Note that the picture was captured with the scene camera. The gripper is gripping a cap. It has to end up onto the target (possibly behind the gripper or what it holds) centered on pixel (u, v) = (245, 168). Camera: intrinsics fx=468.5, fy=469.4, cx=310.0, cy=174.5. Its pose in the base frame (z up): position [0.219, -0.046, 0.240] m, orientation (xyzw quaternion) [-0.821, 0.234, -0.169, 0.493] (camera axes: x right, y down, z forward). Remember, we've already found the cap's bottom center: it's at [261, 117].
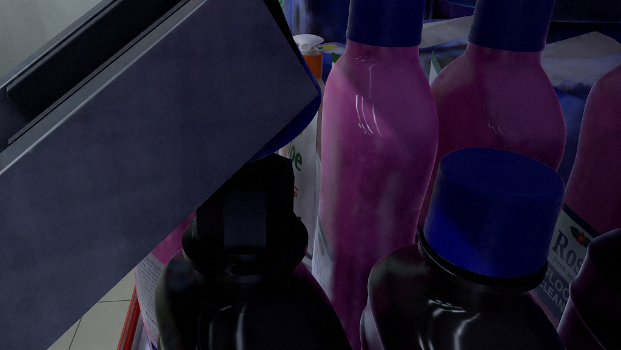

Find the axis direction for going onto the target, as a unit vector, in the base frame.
[0.00, 0.00, -1.00]

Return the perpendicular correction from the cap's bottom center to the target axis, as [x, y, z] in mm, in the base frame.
[-3.9, 0.3, 0.0]

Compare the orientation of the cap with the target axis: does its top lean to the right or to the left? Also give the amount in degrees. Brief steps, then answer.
Bottom at [261, 117]
10 mm back along its center line: [238, 80]
If it were straight, that would be at [261, 71]
The difference has a component of 23.1 px to the left
At about 4.94 px/mm, that's 23.1 / 4.94 = 4.7 mm
Its top leans asin(4.7 / 10) = 28° that way, so its bottom points to the right
So: left, 28°

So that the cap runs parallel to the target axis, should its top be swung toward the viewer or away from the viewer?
away

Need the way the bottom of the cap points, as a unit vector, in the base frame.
[0.51, -0.03, -0.86]

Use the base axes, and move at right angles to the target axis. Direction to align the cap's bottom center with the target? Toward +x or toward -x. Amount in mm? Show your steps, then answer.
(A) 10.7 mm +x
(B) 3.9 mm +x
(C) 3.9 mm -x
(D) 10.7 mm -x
Move to the right ≈ -3.6 mm, along [0.89, -0.46, 0.00]
Move away from the viewer ≈ -1.5 mm, along [0.46, 0.89, 0.00]
x: -3.6 × 0.89 + -1.5 × 0.46 = -3.9 mm
So: C

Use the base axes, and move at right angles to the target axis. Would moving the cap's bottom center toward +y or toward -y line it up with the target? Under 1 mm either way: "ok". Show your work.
Move to the right ≈ -3.6 mm, along [0.89, -0.46, 0.00]
Move away from the viewer ≈ -1.5 mm, along [0.46, 0.89, 0.00]
y: -3.6 × -0.46 + -1.5 × 0.89 = 0.3 mm
So: ok

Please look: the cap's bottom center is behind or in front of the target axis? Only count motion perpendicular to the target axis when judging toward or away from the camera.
behind

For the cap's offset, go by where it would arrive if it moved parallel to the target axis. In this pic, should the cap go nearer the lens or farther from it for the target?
Nearer
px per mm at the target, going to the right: 4.5
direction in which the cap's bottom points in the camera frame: [0.40, 0.67, 0.63]
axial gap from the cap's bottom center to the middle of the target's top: 11.5 mm
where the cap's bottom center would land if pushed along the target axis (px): [261, 165]
